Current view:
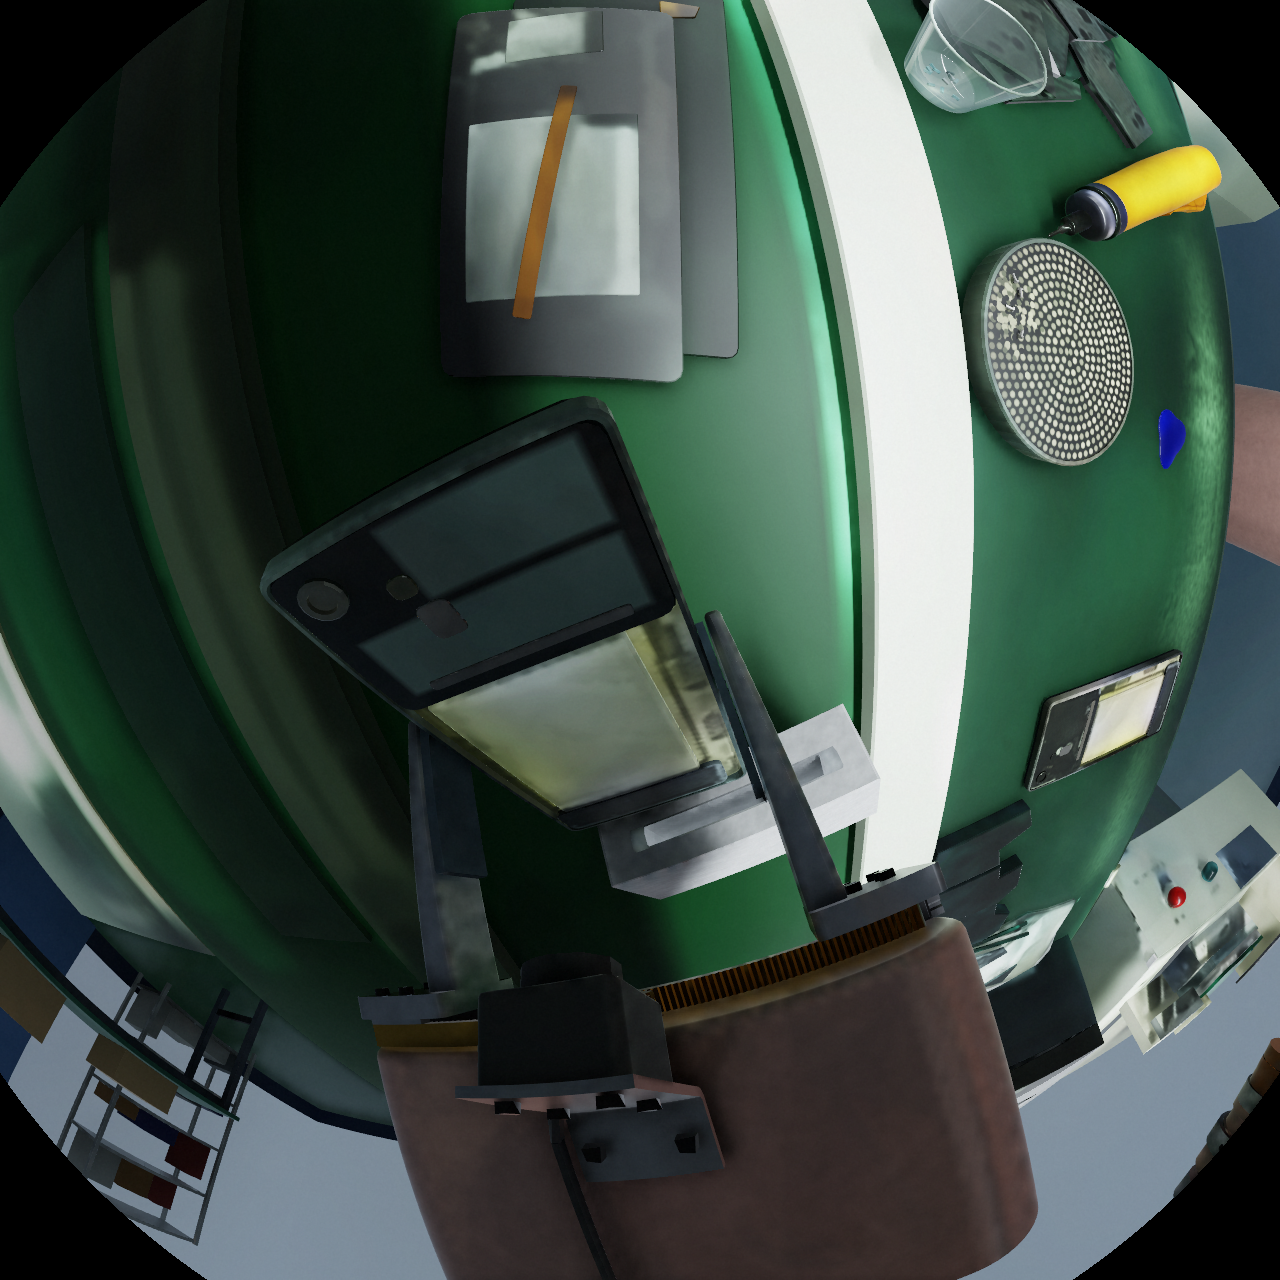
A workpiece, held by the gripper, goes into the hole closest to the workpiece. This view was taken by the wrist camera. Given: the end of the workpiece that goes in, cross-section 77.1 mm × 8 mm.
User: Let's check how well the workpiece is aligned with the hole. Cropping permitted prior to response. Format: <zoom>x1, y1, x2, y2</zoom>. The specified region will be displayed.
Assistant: <zoom>220, 330, 1000, 1110</zoom>
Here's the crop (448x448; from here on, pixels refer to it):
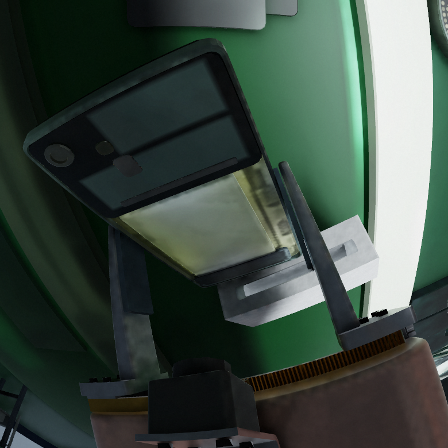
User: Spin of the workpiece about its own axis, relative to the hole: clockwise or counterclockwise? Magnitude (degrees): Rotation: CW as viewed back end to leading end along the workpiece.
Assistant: 2° clockwise
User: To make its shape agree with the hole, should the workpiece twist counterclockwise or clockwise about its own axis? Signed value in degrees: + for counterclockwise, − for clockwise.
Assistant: 2
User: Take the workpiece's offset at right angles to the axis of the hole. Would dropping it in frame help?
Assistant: Yes
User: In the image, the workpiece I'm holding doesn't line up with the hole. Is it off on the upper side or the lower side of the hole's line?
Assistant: upper
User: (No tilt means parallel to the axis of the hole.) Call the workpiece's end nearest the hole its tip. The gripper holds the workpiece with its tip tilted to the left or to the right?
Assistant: The tip is tilted to the left.
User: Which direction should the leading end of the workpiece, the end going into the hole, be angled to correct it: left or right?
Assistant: right
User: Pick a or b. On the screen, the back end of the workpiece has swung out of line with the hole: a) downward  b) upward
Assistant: b
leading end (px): (250, 269)
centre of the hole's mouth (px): (295, 271)
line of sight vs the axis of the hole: 20°
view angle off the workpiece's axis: 24°
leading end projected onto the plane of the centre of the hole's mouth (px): (252, 270)
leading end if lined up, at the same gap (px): (293, 270)
